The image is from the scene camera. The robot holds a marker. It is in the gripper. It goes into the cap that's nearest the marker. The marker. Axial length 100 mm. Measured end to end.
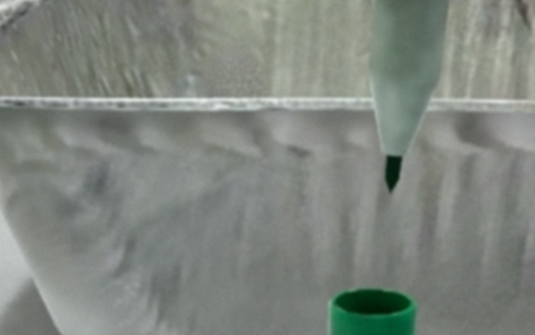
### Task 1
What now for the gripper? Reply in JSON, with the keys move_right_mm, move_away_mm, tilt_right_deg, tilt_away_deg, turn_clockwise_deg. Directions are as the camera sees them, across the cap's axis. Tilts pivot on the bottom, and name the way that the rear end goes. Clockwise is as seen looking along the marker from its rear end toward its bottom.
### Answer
{"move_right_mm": -1.7, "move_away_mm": -0.9, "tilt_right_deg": -5, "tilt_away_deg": -3, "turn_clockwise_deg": 0}
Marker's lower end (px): [390, 194]
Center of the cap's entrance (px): [372, 302]
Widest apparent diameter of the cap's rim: 76 px
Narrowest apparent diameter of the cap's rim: 25 px
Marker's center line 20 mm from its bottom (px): [409, 26]
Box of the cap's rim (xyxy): [334, 289, 411, 315]
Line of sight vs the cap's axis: 70.6°
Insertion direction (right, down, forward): [-0.02, 0.93, 0.35]
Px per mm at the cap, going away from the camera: 2.7
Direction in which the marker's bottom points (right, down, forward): [-0.11, 0.94, 0.31]
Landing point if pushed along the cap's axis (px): [387, 300]
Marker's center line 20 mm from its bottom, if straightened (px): [395, 26]
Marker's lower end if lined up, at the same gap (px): [375, 196]
